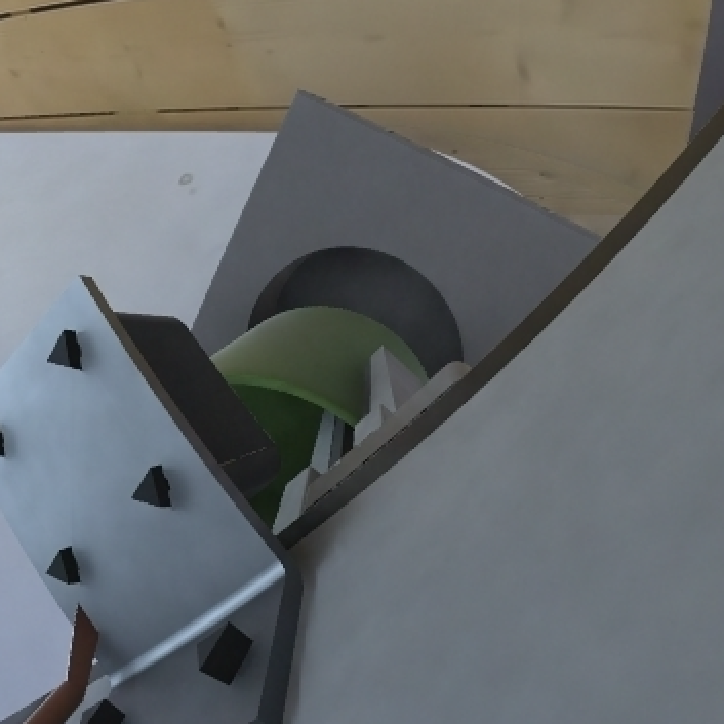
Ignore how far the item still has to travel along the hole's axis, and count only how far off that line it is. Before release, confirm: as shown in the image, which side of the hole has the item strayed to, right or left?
Left

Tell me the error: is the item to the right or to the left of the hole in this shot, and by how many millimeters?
To the left, 7.4 millimeters

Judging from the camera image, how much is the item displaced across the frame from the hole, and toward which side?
7.4 mm toward the left

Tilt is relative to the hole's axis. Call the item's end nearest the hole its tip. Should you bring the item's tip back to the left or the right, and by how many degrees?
The right, 6°

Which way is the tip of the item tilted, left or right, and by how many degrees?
Left, 6 degrees

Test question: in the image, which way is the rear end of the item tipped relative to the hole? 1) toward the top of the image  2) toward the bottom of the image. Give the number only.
1

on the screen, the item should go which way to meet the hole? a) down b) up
b

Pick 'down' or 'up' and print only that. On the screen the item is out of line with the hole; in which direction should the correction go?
up
